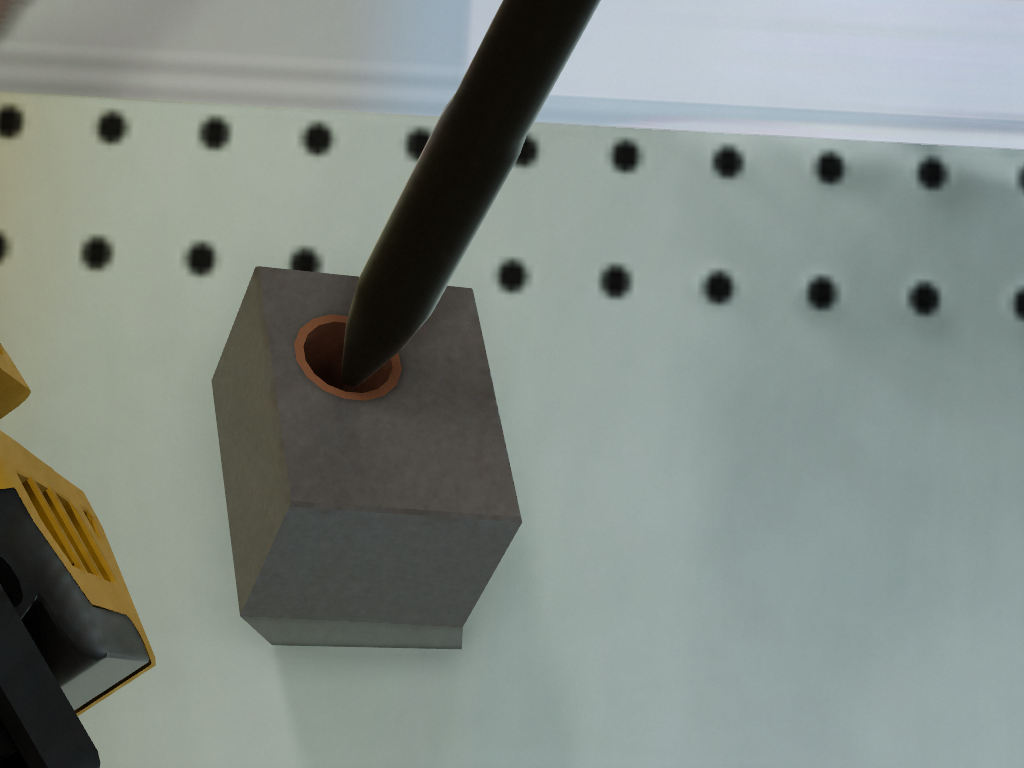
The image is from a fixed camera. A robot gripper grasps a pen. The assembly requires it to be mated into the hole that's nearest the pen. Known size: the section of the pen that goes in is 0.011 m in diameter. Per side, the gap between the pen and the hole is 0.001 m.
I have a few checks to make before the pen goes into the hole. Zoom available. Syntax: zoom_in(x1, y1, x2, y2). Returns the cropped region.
zoom_in(170, 120, 550, 500)
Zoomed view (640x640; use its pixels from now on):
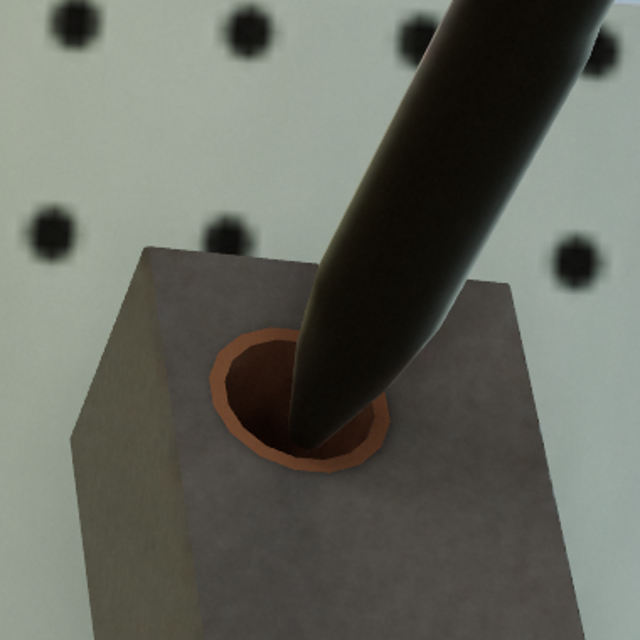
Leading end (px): [305, 435]
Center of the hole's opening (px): [300, 399]
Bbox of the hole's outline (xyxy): [225, 339, 373, 459]
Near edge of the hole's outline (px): [276, 451]
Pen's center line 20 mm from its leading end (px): [388, 275]
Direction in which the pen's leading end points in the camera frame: [-0.38, 0.65, 0.66]
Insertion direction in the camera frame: [-0.33, 0.63, 0.70]
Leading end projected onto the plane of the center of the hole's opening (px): [301, 444]
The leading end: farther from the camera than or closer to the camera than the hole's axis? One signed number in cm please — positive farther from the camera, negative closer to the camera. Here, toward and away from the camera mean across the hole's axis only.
-0.48
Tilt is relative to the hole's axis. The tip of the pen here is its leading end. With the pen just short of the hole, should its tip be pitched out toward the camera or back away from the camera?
Back away from the camera
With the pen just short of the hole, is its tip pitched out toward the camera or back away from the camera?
Out toward the camera
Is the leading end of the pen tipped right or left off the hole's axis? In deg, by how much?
2.4 degrees left
